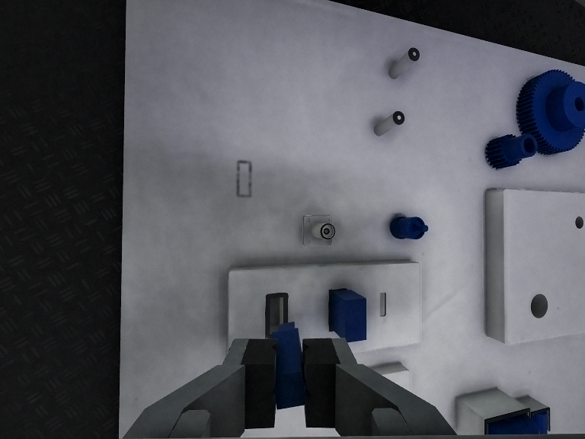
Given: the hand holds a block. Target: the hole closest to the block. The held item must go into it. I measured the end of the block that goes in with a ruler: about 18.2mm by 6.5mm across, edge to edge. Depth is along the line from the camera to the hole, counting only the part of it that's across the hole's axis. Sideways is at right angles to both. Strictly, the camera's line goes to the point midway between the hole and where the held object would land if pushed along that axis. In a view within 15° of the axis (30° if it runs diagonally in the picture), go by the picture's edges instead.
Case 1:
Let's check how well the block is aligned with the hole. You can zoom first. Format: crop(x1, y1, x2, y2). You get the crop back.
crop(200, 270, 360, 430)
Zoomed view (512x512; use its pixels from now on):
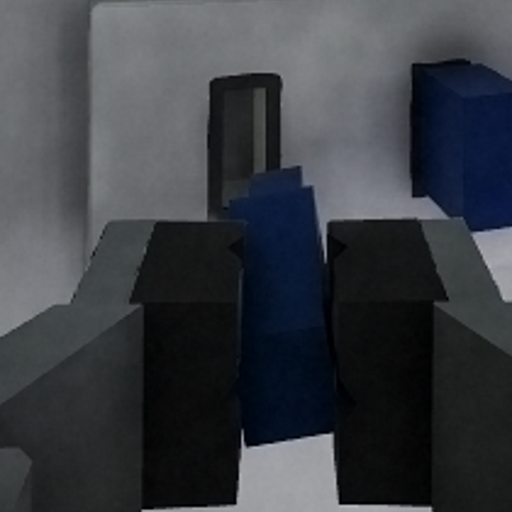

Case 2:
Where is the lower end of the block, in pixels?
(287, 242)

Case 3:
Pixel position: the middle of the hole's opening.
(245, 148)

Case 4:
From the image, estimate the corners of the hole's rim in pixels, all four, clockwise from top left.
(223, 90), (267, 87), (266, 205), (222, 210)

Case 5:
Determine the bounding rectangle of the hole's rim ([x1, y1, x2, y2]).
[222, 87, 267, 210]

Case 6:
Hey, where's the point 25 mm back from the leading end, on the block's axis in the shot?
(285, 379)

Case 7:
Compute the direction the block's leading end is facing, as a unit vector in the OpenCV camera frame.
[0.00, 0.03, 1.00]

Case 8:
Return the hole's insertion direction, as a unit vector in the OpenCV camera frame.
[-0.25, 0.01, 0.97]

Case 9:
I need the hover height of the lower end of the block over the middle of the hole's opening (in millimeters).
31.2 mm

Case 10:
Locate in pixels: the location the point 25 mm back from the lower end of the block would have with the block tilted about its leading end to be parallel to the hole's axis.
(352, 377)

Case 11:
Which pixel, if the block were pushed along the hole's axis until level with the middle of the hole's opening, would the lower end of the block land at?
(242, 147)

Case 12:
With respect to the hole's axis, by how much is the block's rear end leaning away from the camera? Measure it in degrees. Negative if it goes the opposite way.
-7

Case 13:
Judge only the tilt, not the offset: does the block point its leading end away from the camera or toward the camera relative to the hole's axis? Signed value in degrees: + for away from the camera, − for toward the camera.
7

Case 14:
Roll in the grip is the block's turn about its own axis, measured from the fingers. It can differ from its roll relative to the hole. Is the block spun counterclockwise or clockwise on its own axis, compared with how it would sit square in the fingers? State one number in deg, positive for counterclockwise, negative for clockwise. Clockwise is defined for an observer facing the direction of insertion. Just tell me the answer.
10

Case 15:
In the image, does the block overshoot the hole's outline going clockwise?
No.

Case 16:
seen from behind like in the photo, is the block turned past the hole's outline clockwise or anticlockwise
anticlockwise
